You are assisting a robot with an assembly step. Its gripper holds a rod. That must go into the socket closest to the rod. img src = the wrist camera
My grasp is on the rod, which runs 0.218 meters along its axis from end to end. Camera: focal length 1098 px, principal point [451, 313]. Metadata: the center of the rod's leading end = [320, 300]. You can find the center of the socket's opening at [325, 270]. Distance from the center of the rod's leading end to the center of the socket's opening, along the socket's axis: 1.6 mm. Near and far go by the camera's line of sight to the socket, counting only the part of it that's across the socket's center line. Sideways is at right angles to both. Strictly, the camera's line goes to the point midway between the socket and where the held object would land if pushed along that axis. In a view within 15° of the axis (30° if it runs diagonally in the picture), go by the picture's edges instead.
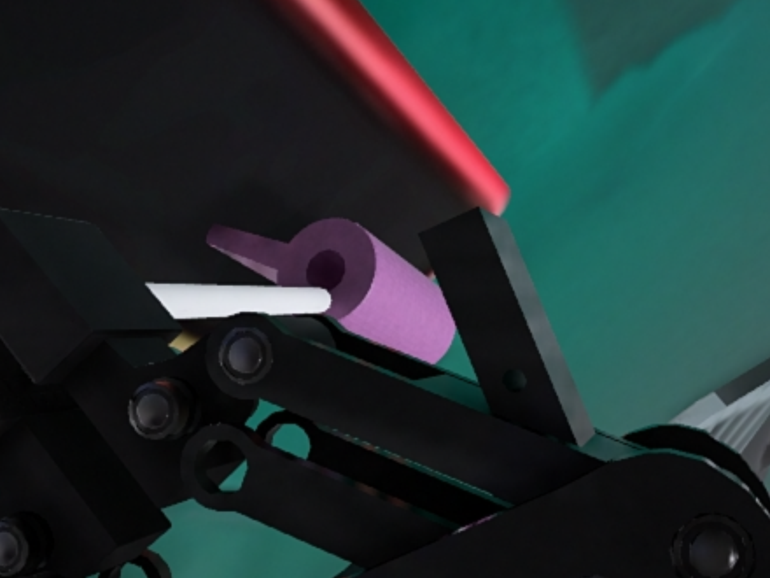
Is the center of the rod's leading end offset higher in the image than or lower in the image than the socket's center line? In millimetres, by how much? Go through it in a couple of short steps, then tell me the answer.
Leading end at [320, 300], socket at [325, 270]
Gap along the axis ≈ 1.6 mm
Pushed straight in, it lands at [324, 302]
Its miss has a component of 27.7 px toward the bottom of the picture
Scale that way ≈ 5.17 px/mm
Offset = 27.7 / 5.17 = 5.4 mm
=> 5.4 mm lower

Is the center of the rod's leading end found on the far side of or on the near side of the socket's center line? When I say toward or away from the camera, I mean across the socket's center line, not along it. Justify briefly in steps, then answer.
Leading end at [320, 300], socket at [325, 270]
Gap along the axis ≈ 1.6 mm
Pushed straight in, it lands at [324, 302]
Its miss has a component of 16.2 px to the near side
Scale that way ≈ 4.33 px/mm
Offset = 16.2 / 4.33 = 3.7 mm
=> Near side

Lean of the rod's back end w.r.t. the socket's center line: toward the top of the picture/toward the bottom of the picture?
Down

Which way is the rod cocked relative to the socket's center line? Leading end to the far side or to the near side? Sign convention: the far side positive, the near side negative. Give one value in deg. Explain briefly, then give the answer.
Leading end at [320, 300]
50 mm back along its center line: [211, 301]
If it were straight, that would be at [162, 206]
The difference has a component of 78.4 px to the near side
At about 5.25 px/mm, that's 78.4 / 5.25 = 14.9 mm
Its back end leans asin(14.9 / 50) = 17° that way, so its leading end points to the far side
=> 17

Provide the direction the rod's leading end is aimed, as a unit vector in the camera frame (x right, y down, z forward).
[0.20, -0.01, 0.98]
